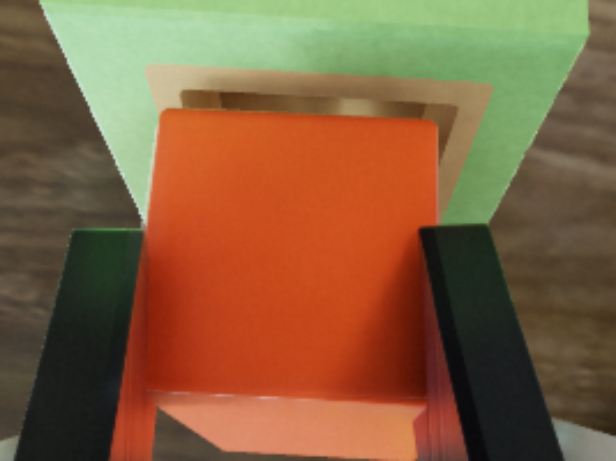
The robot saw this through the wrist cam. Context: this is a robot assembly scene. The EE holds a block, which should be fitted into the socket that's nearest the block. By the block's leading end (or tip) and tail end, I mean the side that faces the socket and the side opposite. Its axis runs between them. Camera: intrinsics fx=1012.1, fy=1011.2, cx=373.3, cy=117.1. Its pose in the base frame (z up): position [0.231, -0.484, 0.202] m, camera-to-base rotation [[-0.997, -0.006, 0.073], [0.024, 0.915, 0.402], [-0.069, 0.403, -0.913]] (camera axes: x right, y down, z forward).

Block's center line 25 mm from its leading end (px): [300, 398]

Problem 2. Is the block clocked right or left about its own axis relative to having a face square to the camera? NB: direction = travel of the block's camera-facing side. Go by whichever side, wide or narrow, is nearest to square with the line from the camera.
Left
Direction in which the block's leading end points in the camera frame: [0.05, -0.92, 0.40]

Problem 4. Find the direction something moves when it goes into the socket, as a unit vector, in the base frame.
[0.00, -0.67, -0.74]

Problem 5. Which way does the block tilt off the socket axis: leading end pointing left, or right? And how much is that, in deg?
Right, 1°

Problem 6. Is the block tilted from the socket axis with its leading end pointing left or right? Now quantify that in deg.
Right, 1°
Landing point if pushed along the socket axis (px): [317, 181]

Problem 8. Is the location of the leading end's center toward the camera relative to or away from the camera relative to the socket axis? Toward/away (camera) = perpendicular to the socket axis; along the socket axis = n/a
Toward
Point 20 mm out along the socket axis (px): [307, 338]
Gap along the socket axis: 2.9 mm
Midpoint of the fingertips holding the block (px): [285, 305]
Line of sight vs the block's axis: 72°
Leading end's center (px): [316, 202]

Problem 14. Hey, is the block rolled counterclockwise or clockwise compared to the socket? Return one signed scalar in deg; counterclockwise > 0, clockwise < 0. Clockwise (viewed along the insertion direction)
+4

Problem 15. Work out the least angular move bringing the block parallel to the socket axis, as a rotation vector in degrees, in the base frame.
[0, -1, 1]

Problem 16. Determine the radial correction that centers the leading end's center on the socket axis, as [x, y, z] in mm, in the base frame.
[0.5, 2.6, -2.4]
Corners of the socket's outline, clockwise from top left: [177, 88], [460, 104], [408, 257], [220, 248]
